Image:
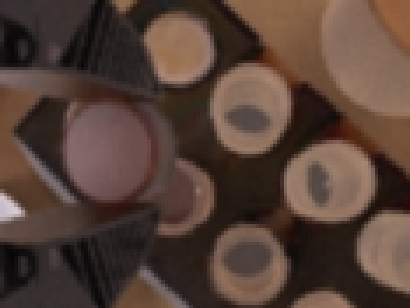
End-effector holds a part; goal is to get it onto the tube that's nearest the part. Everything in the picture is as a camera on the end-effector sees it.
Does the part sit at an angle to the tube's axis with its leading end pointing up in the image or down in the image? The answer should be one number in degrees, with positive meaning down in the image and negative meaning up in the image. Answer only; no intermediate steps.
-6

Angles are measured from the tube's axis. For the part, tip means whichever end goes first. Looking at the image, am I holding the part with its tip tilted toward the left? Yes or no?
No

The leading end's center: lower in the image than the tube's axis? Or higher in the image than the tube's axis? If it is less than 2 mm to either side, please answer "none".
higher

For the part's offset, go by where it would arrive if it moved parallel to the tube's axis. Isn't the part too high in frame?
Yes
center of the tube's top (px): (166, 195)
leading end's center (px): (129, 149)
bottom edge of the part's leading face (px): (130, 202)
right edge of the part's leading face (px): (178, 152)
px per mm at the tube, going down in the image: 2.9
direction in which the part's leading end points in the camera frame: [0.08, 0.06, 0.99]

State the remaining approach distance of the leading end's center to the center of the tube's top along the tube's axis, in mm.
Can't tell exactly when looking along the axis: about 21 to 46 mm. A side view would settle it.
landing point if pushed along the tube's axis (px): (146, 157)
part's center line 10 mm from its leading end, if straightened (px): (123, 147)
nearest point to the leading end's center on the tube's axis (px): (153, 195)
